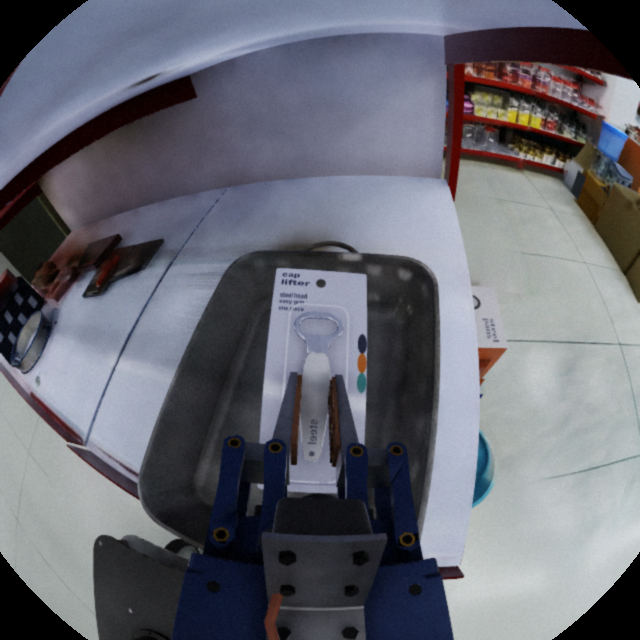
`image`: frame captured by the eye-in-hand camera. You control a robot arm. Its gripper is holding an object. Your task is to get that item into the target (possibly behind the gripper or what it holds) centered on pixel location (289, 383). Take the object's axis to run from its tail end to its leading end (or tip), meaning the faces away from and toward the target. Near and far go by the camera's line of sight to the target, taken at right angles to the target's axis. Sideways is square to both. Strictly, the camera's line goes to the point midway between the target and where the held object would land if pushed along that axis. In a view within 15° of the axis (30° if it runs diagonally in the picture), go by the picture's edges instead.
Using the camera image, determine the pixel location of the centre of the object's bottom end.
[315, 376]
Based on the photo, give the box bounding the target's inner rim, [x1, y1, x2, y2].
[133, 252, 432, 599]
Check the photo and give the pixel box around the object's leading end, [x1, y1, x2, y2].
[257, 268, 366, 492]
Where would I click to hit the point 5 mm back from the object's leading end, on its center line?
[316, 375]
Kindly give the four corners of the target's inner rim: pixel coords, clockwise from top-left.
[238, 252], [432, 261], [398, 599], [133, 503]
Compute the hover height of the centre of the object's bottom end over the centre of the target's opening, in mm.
31.2
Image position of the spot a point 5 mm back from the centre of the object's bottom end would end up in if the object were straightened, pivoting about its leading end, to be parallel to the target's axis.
[314, 373]
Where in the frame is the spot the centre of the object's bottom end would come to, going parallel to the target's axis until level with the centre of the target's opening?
[322, 391]
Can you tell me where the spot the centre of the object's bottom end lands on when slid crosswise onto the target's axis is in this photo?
[278, 368]
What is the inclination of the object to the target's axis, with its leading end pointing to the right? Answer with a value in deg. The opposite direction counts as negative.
-2
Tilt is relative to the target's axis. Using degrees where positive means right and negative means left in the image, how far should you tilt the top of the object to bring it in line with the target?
-2°
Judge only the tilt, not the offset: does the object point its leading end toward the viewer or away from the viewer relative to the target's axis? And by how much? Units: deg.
20 deg away
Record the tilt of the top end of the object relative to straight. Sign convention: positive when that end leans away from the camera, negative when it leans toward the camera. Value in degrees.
-20°
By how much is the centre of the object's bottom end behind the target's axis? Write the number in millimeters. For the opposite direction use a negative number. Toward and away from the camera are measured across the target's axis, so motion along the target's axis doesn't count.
-20.6
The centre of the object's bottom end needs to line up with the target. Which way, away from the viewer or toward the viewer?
away
